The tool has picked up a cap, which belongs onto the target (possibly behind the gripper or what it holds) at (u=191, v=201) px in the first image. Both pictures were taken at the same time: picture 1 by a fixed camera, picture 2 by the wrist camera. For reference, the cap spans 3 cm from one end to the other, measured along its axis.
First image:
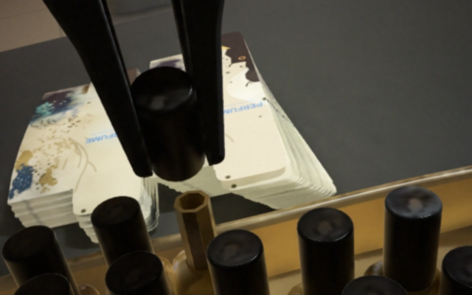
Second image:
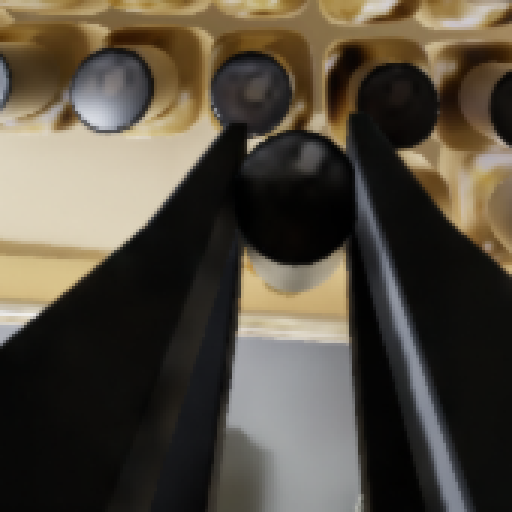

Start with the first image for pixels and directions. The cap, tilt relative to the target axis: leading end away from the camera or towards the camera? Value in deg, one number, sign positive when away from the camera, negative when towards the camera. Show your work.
If it were straight, the cap would be seen about 58° from end-on
It's seen about 36° from end-on
Its back end leans 58 - 36 = 22° towards the camera, so its leading end points away from the camera
Answer: +22

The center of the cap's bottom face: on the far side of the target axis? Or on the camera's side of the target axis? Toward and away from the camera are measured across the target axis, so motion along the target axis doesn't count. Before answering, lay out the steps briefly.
The first image: leading end at (178, 159), target at (191, 201)
The second image: leading end at (295, 234), target at (288, 261)
Let g be the gap along the axis, d the offset away from the first image's camera, and s the offset to the right in the first image
s ≈ -1.1 mm
In the first image it looks 12.1 mm out along the axis: 0.8 g + 0.6 d = 12.1
In the second image it looks -3.8 mm out along the axis: 0.26 g + 0.97 d + 0.03 s = -3.8
Solving: g = 22.6 mm, d = -9.9 mm
Answer: Camera's side
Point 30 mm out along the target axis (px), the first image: (172, 120)
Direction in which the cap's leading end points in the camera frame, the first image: [0.04, 0.59, 0.81]
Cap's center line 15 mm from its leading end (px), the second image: (296, 215)
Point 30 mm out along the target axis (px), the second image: (284, 324)
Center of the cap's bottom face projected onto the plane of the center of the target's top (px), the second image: (297, 202)
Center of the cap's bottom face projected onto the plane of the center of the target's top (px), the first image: (192, 221)

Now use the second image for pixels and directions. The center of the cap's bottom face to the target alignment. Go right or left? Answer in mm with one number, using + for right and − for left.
-1.5

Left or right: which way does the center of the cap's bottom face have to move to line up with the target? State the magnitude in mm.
1.5 mm left
